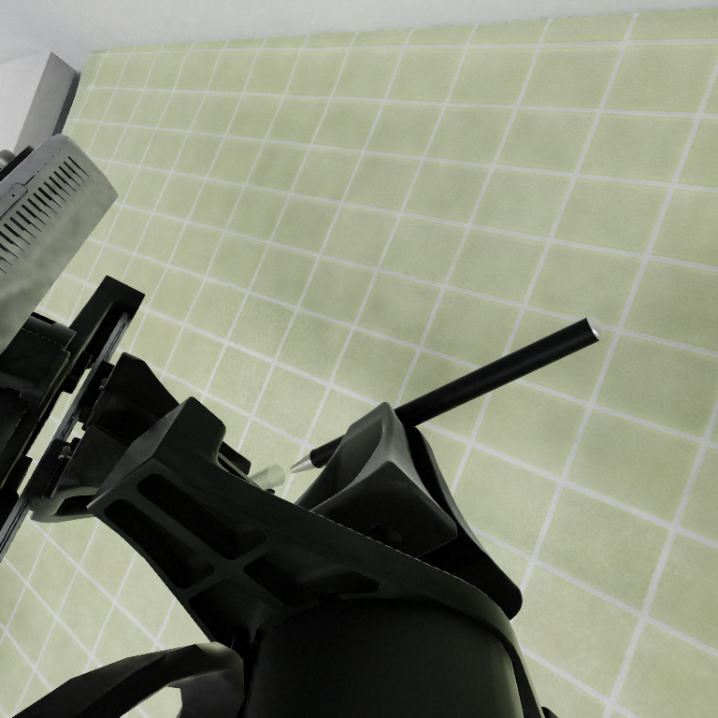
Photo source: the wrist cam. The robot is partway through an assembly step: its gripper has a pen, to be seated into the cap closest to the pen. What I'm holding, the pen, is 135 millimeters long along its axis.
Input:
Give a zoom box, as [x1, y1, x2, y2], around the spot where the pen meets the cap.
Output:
[240, 410, 350, 520]
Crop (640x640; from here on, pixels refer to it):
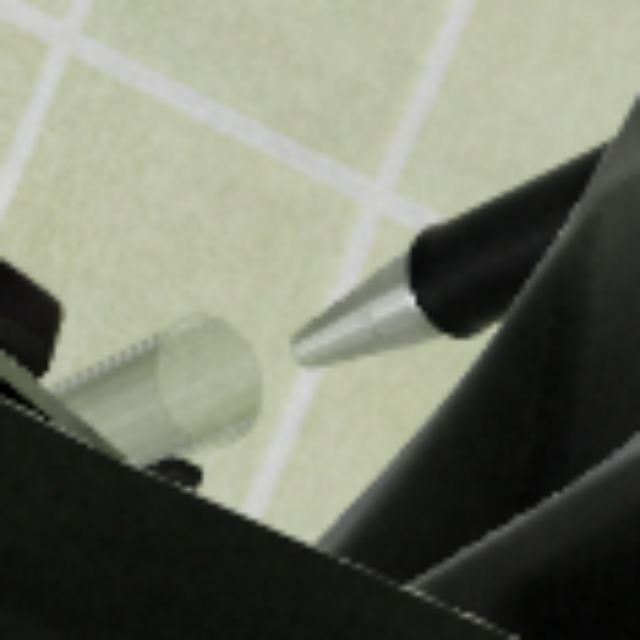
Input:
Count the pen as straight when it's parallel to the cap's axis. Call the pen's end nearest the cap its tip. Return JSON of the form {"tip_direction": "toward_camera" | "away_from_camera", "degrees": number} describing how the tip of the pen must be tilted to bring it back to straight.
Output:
{"tip_direction": "away_from_camera", "degrees": 5}
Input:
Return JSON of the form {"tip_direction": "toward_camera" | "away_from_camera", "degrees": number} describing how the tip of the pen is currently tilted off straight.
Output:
{"tip_direction": "toward_camera", "degrees": 5}
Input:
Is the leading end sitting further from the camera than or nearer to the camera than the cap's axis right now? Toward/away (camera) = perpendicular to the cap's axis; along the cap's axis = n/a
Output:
further
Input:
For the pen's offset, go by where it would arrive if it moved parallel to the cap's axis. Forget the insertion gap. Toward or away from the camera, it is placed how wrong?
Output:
Too far away from the camera
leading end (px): (304, 350)
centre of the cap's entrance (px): (209, 379)
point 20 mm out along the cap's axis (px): (383, 298)
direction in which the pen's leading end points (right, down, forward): [-0.74, 0.43, 0.52]
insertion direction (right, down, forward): [-0.69, 0.41, 0.59]
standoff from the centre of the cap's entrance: 1.5 mm
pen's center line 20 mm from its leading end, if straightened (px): (479, 269)
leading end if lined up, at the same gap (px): (222, 373)
